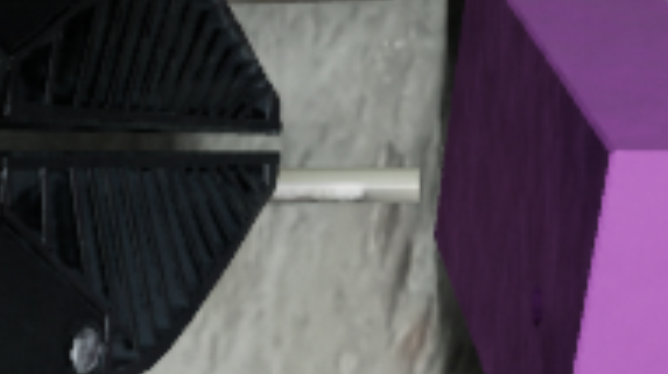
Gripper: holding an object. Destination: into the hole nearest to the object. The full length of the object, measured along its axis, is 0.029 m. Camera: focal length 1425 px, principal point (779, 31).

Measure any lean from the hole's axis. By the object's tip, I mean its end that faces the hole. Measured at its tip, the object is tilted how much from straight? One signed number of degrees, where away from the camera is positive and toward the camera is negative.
-12°
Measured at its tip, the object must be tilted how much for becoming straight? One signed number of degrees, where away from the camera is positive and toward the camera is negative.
+12°
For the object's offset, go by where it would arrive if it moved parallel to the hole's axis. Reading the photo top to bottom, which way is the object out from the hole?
Toward the top
